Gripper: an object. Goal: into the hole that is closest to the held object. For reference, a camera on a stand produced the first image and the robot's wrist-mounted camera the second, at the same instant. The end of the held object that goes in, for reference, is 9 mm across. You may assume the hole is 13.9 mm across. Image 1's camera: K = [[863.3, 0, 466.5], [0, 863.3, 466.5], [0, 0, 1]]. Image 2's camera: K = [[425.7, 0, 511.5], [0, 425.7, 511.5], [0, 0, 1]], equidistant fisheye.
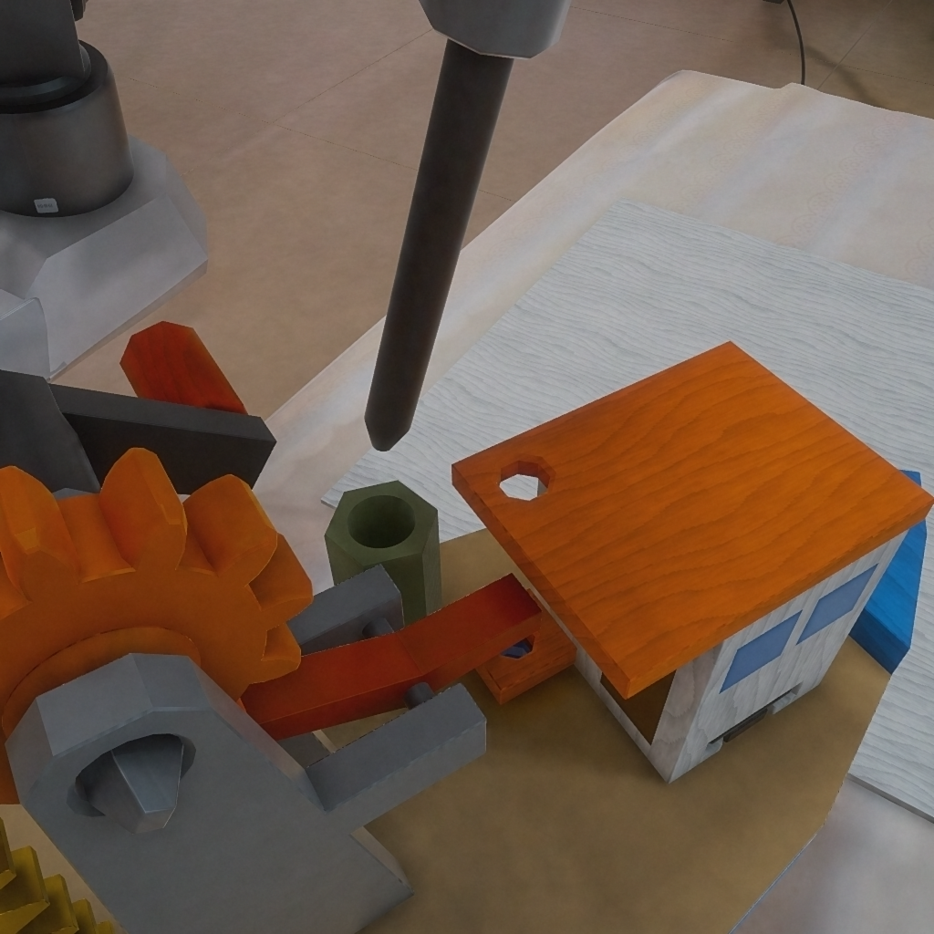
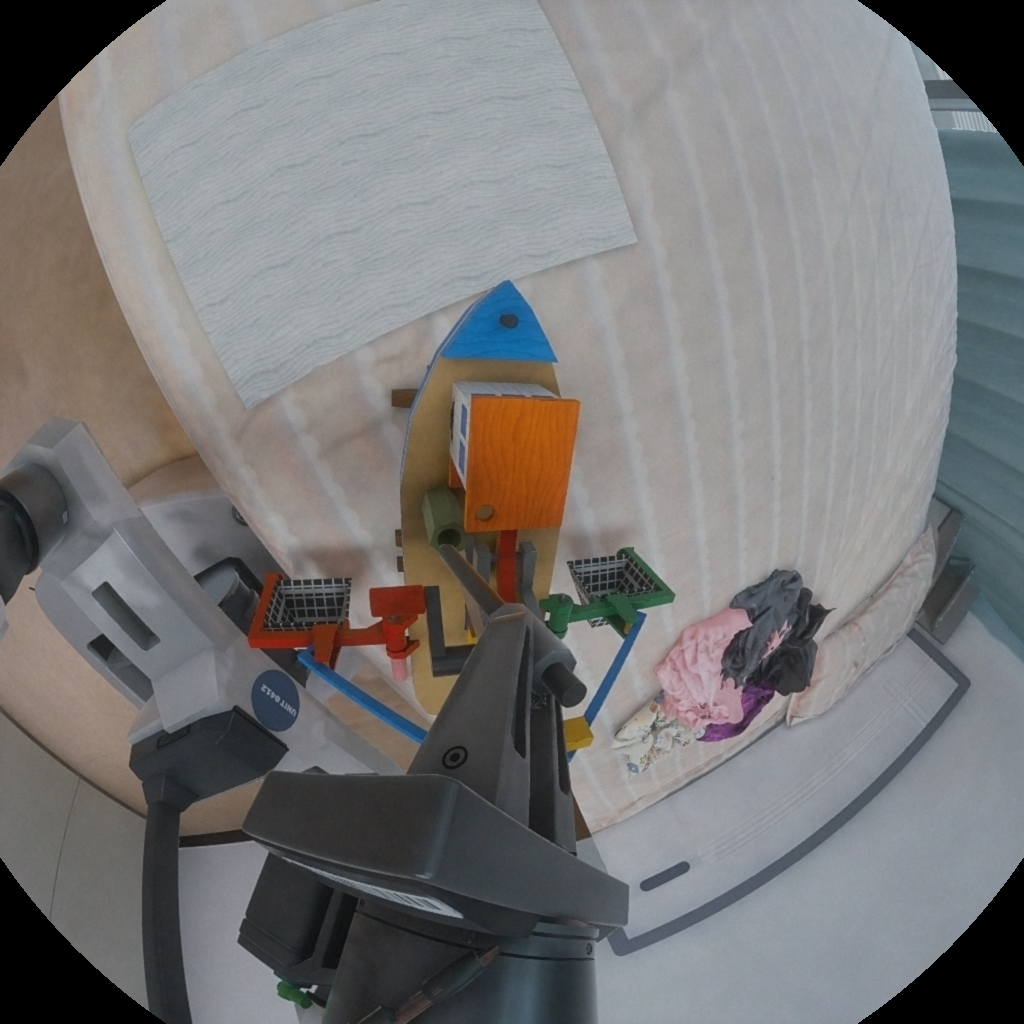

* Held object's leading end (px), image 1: [381, 444]
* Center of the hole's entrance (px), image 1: [381, 521]
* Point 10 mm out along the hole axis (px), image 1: [377, 488]
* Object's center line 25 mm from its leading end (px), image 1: [405, 349]
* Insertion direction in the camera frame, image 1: [0.01, 0.68, 0.73]
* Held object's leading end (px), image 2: [443, 547]
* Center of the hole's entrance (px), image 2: [449, 539]
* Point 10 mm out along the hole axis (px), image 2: [452, 548]
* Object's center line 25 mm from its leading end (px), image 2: [458, 565]
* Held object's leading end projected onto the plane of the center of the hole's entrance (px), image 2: [439, 533]
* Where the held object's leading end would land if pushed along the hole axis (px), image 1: [387, 495]
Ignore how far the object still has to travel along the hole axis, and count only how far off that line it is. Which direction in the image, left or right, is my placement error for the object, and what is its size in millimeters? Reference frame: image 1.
Right, 1.8 mm
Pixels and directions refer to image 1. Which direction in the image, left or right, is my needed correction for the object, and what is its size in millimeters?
Left, 1.8 mm
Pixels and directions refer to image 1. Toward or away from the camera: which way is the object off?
Away from the camera
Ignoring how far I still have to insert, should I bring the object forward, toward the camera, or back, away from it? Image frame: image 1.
I should bring it forward.
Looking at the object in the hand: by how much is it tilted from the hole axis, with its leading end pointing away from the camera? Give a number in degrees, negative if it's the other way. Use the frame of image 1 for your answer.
4.3
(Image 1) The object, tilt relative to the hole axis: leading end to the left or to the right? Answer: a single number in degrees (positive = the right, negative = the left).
-13.6
